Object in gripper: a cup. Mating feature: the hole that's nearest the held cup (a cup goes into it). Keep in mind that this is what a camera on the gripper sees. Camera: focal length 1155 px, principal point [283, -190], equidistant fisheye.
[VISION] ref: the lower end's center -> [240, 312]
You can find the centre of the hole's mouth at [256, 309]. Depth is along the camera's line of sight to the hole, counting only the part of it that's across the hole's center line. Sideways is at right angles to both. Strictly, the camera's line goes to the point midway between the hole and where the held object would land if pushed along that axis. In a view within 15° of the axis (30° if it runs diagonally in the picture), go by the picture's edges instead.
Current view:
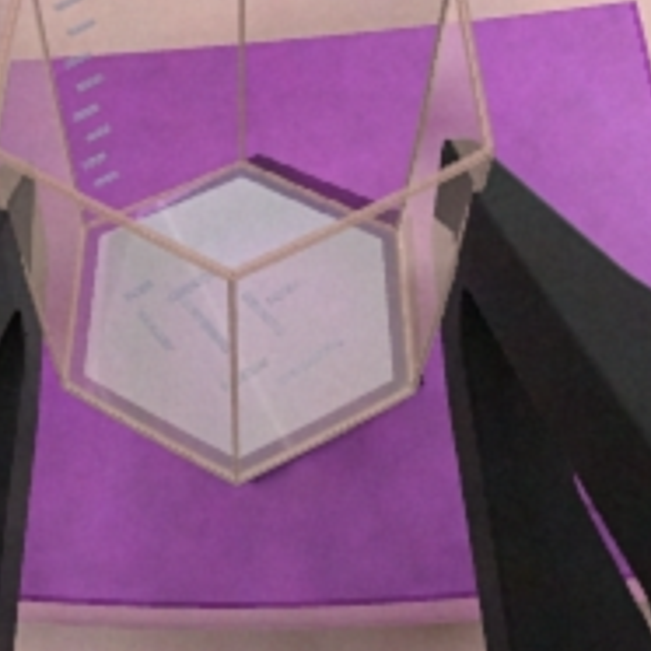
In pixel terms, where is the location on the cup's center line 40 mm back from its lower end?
[238, 73]
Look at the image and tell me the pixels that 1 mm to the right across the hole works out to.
8.0
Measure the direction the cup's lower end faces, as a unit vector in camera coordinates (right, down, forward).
[-0.02, 0.83, 0.55]
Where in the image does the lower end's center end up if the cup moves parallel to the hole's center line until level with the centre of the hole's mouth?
[258, 348]
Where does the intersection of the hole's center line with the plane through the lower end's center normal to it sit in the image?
[238, 270]
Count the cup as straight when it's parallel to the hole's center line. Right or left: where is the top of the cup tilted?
right
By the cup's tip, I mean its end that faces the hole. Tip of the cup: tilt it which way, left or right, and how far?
13.0° to the right
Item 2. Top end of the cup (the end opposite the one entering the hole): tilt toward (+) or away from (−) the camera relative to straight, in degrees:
-4.4°
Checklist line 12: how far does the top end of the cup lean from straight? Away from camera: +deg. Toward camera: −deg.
4.4°
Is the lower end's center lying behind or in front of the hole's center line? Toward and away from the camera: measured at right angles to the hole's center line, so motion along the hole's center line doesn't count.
in front
